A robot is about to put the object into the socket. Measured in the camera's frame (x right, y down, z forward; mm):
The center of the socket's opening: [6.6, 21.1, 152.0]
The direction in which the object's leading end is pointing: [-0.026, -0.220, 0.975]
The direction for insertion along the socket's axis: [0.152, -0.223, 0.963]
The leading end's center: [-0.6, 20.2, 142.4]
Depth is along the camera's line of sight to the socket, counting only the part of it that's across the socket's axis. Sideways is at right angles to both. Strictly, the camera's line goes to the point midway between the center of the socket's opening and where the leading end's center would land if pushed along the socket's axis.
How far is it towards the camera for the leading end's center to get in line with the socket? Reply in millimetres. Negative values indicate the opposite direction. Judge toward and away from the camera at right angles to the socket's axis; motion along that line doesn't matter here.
-1.0
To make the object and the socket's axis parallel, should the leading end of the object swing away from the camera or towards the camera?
Towards
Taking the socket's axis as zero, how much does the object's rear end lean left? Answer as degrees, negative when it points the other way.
-10
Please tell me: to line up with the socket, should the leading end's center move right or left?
Right
